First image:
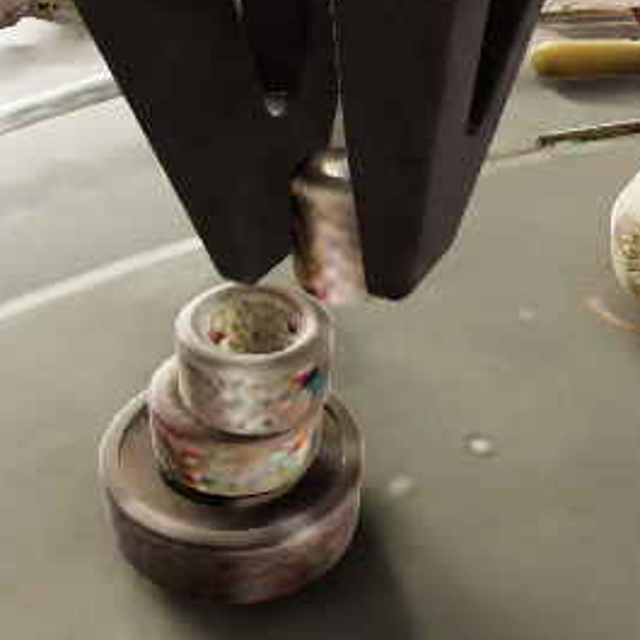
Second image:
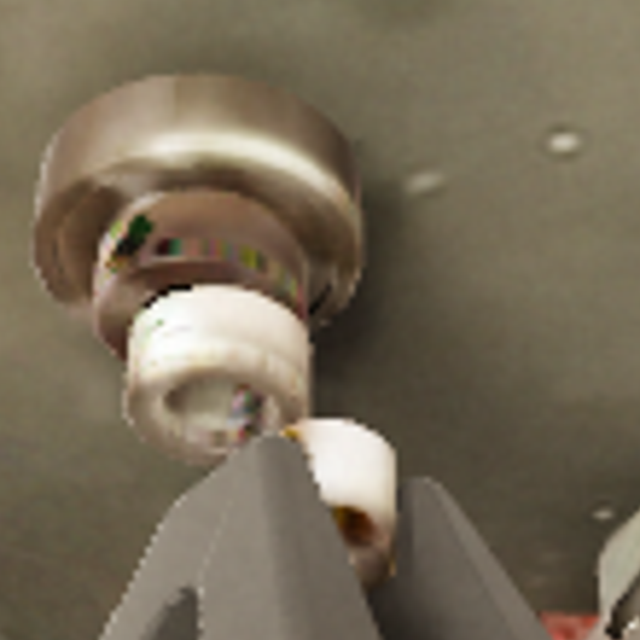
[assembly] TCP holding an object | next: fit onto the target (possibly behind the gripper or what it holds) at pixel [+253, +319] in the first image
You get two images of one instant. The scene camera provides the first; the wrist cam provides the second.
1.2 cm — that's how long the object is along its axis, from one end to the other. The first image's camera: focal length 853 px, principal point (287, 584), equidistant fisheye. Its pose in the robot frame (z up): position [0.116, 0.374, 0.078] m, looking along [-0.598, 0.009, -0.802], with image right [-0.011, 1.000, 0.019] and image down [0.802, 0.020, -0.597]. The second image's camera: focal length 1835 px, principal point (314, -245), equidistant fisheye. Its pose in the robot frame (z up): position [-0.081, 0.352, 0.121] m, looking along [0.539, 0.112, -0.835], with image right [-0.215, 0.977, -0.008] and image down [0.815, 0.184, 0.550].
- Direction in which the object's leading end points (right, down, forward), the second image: [0.06, -0.50, 0.86]
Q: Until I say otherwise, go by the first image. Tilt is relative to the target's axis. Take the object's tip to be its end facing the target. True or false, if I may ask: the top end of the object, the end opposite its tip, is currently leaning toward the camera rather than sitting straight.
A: False
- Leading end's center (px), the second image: (328, 455)
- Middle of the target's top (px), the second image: (215, 420)
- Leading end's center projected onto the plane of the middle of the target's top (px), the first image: (346, 308)
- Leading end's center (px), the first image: (349, 278)
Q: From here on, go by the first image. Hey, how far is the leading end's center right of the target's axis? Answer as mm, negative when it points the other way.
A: 9.2
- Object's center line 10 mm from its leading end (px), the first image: (349, 187)
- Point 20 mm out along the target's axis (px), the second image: (205, 621)
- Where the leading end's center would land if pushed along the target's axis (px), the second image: (328, 420)
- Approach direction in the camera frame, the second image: [0.01, -0.55, 0.84]
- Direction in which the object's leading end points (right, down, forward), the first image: [0.04, 0.63, 0.78]
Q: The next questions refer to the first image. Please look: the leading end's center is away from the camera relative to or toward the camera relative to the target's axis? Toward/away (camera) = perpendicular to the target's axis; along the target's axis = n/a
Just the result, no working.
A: Away
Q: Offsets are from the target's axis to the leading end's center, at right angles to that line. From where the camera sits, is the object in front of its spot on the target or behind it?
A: behind
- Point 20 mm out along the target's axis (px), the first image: (252, 134)
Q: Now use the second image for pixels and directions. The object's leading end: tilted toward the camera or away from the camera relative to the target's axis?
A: Away
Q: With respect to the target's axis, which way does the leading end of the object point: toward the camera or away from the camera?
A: Away
